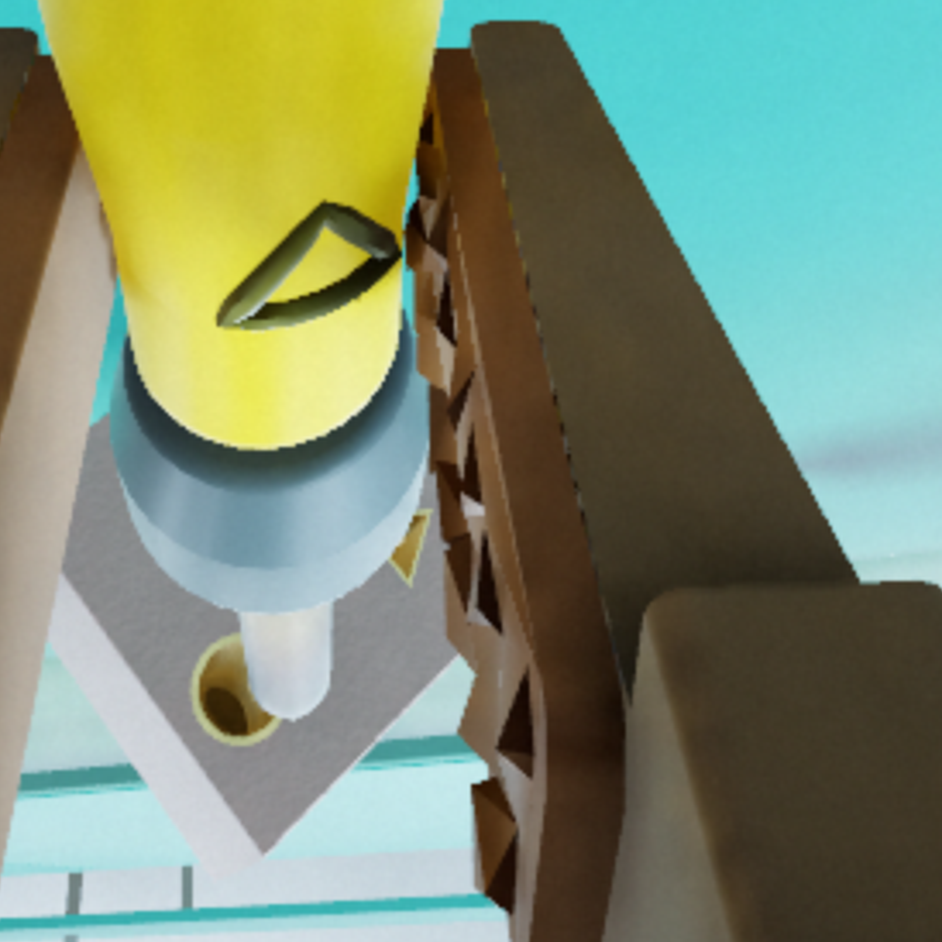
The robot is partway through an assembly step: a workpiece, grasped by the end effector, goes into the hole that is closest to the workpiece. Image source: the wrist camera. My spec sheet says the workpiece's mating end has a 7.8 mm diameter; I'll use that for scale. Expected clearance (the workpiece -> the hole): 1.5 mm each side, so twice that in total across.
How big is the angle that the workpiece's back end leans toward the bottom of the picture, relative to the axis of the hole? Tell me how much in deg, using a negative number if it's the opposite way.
-4.4
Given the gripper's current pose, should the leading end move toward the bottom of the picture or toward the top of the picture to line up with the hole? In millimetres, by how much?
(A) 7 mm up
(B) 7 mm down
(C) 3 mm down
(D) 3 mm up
A
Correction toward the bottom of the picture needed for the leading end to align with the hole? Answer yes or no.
No
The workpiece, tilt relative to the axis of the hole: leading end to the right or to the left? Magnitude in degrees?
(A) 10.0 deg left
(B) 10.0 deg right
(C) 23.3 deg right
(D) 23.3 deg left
B
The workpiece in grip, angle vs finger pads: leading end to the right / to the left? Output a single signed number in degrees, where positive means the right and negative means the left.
0.0
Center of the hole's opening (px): [241, 688]
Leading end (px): [292, 713]
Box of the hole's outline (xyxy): [198, 641, 283, 736]
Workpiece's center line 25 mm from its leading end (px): [288, 647]
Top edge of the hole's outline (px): [243, 641]
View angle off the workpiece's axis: 12.2 deg
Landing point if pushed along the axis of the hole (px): [248, 755]
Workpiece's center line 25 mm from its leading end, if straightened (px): [335, 671]
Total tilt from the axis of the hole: 10.9 deg
